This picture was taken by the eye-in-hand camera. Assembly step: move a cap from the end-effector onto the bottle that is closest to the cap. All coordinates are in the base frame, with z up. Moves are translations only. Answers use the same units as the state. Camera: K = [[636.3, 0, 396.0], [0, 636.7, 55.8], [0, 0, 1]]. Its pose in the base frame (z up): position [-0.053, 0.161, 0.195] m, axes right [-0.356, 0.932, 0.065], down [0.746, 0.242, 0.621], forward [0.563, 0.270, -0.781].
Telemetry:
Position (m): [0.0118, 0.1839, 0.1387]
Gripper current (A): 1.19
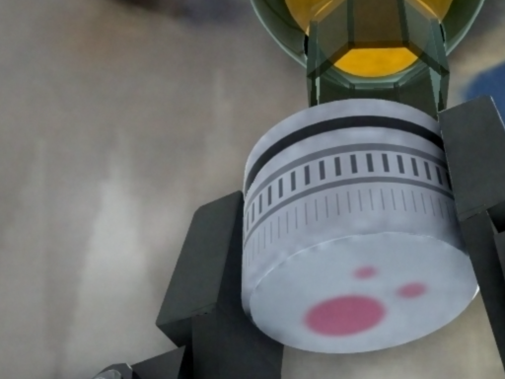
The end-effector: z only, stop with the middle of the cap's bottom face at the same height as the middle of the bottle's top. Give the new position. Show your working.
Now at [0.0118, 0.1839, 0.1387]
Move by [0.0000, 0.0000, -0.0157]
x: 0.0118 + 0.0000 = 0.0118
y: 0.1839 + 0.0000 = 0.1839
z: 0.1387 - 0.0157 = 0.1230
Answer: [0.0118, 0.1839, 0.1230]

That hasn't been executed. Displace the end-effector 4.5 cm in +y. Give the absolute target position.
[0.0118, 0.2289, 0.1387]

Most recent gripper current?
1.19 A
